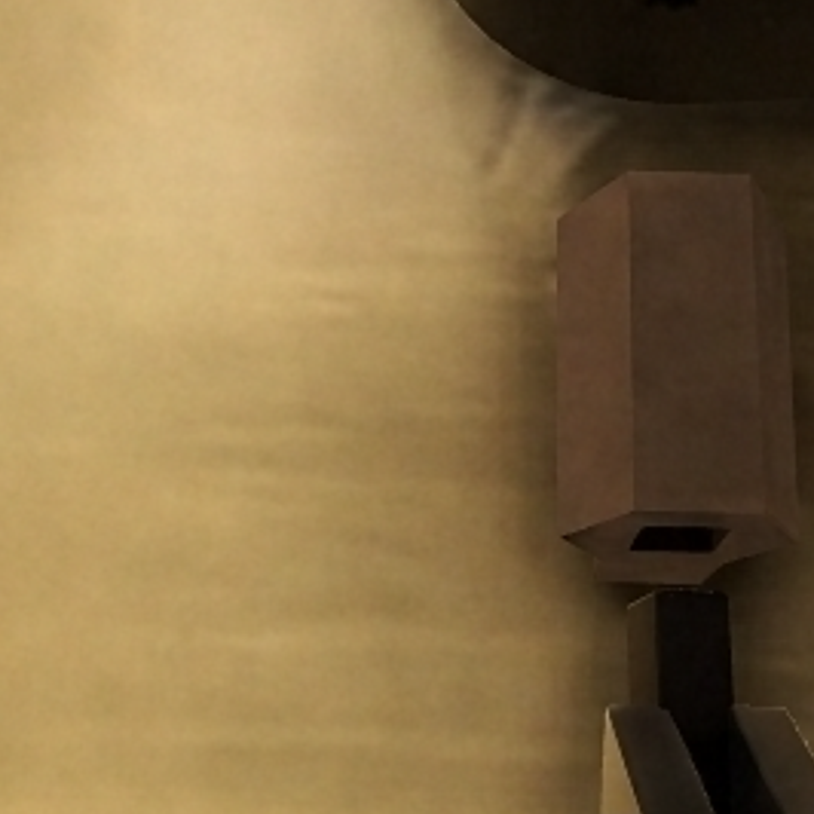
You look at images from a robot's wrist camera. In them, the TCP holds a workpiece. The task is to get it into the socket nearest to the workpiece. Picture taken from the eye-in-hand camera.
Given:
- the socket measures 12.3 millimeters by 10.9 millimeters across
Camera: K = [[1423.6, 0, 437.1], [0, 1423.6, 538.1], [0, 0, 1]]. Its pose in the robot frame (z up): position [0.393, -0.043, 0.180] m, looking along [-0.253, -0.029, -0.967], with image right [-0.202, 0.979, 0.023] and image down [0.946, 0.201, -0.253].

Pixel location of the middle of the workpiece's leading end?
(675, 597)
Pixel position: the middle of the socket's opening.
(678, 539)
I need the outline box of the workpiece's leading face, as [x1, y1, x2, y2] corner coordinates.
[623, 586, 731, 607]
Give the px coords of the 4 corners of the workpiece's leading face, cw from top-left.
(623, 604), (656, 586), (731, 590), (694, 607)
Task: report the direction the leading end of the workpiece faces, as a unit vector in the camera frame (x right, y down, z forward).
[0.00, -0.97, 0.25]
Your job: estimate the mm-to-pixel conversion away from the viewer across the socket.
2.0
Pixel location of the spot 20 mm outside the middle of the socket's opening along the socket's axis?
(682, 699)
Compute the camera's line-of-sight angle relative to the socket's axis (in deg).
75°
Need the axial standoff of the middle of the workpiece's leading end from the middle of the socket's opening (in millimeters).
7.3 mm
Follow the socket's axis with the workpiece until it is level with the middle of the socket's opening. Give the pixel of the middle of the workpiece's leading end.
(674, 539)
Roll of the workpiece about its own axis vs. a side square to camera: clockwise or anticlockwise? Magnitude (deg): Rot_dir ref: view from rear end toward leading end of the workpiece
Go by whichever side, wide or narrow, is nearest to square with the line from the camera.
Clockwise, 23°
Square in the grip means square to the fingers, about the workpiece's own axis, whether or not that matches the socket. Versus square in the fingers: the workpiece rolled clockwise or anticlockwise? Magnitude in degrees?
Clockwise, 14°
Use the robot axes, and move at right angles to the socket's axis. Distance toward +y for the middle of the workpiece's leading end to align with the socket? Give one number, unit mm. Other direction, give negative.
0.5
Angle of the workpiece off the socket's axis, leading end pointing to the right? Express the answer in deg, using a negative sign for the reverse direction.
-1
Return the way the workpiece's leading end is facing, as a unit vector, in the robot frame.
[-0.98, -0.20, 0.01]
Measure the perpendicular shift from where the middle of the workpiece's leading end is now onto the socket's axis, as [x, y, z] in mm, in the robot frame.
[-0.1, 0.5, 0.0]
